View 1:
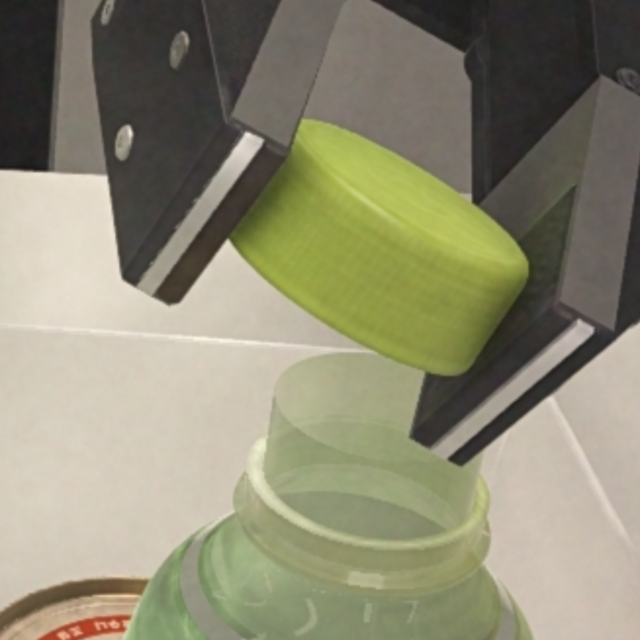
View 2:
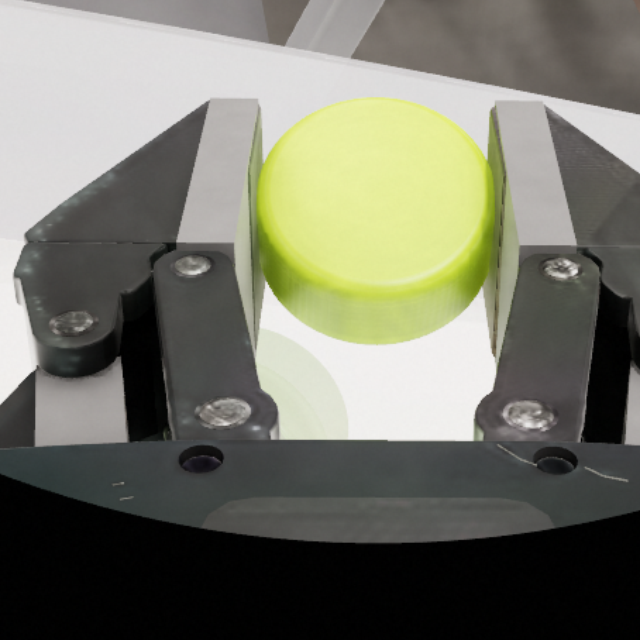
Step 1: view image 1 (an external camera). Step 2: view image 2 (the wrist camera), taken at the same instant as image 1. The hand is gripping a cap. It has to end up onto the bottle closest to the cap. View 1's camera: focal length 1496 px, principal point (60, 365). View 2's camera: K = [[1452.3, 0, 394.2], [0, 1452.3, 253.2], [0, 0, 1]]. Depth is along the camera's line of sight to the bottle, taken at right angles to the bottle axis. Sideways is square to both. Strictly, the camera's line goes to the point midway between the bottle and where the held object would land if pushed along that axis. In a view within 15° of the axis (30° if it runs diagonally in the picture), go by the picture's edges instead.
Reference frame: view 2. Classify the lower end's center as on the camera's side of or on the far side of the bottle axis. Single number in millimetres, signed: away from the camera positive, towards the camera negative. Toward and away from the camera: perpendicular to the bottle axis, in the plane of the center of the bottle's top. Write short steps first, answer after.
View 2: lower end at (375, 241), bottle at (259, 408)
View 1: lower end at (345, 288), bottle at (380, 403)
Let g be the gap along the axis, d the offset away from view 2's camera, and s the offset to the right in view 2
s ≈ -0.4 mm
In view 2 it looks 25.8 mm out along the axis: 0.59 g + 0.81 d = 25.8
In view 1 it looks 11.2 mm out along the axis: 0.87 g - 0.45 d + 0.18 s = 11.2
Solving: g = 21.4 mm, d = 16.3 mm
=> +16.3
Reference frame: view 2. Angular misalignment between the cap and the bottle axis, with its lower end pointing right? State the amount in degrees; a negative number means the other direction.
+17
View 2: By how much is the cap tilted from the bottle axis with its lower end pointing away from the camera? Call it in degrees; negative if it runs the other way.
+17
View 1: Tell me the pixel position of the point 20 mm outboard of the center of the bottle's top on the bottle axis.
(409, 252)
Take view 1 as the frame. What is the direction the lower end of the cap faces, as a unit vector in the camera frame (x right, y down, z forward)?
[-0.46, 0.79, 0.40]
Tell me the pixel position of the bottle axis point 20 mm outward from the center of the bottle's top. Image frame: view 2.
(316, 328)
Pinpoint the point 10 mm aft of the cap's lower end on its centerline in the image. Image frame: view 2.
(376, 198)
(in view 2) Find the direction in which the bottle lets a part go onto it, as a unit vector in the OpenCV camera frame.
[-0.41, 0.56, 0.72]
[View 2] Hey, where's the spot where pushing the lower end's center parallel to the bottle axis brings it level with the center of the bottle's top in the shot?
(313, 328)
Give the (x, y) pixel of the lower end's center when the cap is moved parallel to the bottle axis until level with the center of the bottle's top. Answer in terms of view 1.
(316, 459)
